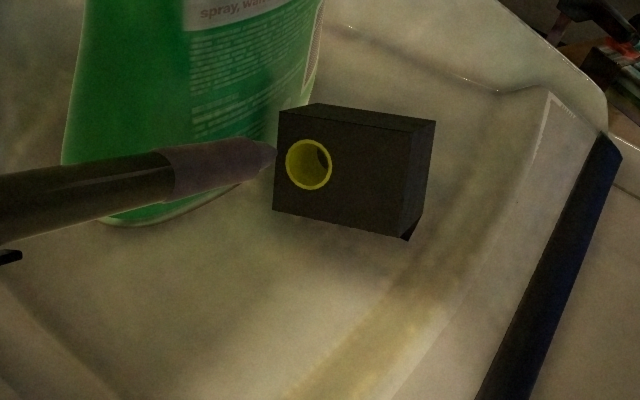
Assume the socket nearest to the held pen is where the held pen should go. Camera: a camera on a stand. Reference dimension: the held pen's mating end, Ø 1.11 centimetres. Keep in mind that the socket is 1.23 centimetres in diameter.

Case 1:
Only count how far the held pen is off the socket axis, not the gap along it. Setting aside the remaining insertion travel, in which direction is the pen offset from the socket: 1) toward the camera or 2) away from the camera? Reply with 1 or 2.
2
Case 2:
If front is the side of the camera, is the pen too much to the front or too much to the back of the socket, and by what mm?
Too much to the back, 1.2 mm.
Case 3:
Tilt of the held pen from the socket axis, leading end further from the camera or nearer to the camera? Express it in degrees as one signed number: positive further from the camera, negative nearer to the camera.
-1
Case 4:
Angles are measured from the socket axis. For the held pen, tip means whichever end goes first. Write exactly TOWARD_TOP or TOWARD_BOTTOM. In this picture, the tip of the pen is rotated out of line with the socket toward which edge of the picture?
TOWARD_BOTTOM
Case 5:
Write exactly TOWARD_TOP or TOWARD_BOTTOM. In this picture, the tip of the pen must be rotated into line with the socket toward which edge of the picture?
TOWARD_TOP
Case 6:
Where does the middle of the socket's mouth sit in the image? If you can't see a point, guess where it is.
[308, 164]
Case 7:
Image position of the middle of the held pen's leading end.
[273, 152]
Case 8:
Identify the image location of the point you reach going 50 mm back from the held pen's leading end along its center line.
[147, 179]
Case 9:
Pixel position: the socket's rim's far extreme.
[290, 171]
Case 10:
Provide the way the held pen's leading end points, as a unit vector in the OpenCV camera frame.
[0.42, -0.17, 0.89]
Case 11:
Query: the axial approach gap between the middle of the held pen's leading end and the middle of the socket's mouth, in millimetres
14.3 mm
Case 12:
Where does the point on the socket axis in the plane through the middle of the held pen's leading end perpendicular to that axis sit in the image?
[286, 174]
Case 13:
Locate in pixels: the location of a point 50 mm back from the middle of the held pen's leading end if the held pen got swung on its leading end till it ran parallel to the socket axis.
[155, 193]
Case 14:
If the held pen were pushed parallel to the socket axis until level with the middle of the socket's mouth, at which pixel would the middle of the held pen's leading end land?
[296, 144]
